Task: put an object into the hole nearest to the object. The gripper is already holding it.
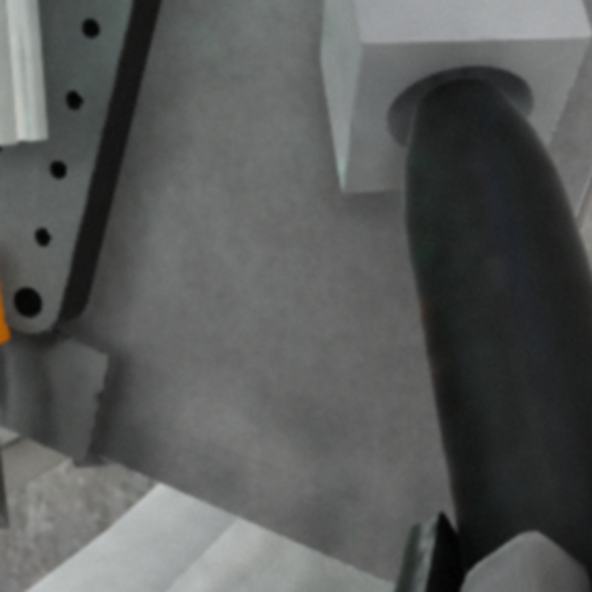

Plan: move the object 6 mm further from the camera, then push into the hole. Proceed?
No. Swing the object's back end 14° further from the camera, pivoting on its leading end. Then make that move, and guide it straight in.
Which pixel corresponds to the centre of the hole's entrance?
[460, 113]
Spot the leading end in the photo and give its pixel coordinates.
[462, 112]
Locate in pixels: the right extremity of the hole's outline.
[534, 97]
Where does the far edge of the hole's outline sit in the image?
[469, 152]
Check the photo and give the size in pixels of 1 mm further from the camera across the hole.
2.2
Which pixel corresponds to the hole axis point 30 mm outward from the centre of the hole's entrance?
[483, 211]
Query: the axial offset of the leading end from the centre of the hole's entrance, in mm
4 mm
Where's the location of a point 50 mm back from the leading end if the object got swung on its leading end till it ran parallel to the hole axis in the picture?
[501, 286]
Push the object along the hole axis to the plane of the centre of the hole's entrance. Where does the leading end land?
[459, 100]
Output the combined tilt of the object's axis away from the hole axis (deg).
14°
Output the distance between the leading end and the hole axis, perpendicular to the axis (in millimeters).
6 mm
